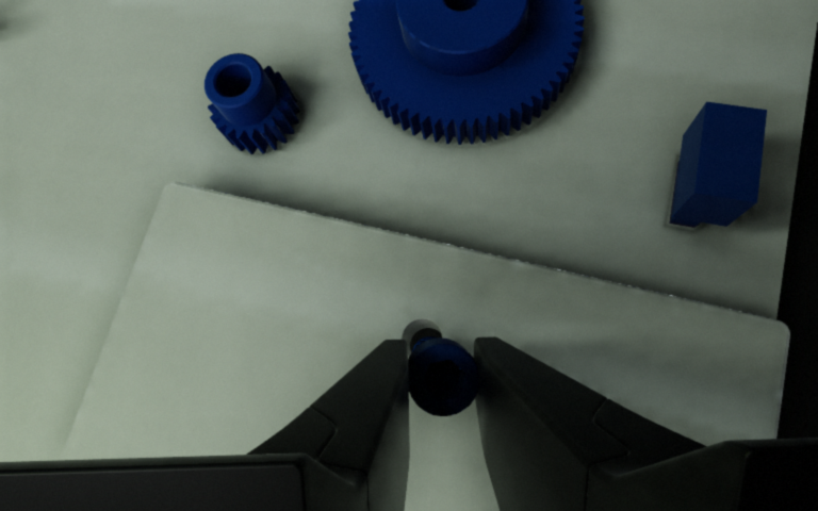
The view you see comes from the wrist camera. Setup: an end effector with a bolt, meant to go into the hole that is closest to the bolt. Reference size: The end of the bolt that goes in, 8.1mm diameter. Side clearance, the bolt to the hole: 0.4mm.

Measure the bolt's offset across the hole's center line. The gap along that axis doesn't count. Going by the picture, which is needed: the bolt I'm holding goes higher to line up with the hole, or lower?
higher
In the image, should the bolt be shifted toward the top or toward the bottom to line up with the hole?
Toward the top
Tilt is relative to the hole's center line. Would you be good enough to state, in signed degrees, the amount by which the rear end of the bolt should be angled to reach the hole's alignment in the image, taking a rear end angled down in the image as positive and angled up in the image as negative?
-14°
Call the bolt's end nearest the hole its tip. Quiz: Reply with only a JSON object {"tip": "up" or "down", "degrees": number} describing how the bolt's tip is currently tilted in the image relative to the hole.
{"tip": "up", "degrees": 14}
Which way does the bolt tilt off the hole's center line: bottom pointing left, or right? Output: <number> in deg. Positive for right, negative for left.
-10
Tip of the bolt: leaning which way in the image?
Left
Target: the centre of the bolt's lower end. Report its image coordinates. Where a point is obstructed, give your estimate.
(429, 354)
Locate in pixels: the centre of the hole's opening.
(422, 339)
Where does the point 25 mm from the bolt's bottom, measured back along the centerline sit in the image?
(442, 376)
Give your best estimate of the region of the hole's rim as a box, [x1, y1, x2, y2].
[402, 319, 441, 359]
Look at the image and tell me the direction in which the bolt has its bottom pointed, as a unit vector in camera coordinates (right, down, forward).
[-0.05, 0.01, 1.00]
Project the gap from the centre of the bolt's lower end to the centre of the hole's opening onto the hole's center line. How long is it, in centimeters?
Hard to tell when looking along the axis: probably 0 to 1 cm. A look from the side would settle it.
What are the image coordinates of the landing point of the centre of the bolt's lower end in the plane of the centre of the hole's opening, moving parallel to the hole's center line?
(430, 355)
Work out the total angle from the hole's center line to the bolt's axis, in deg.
18°
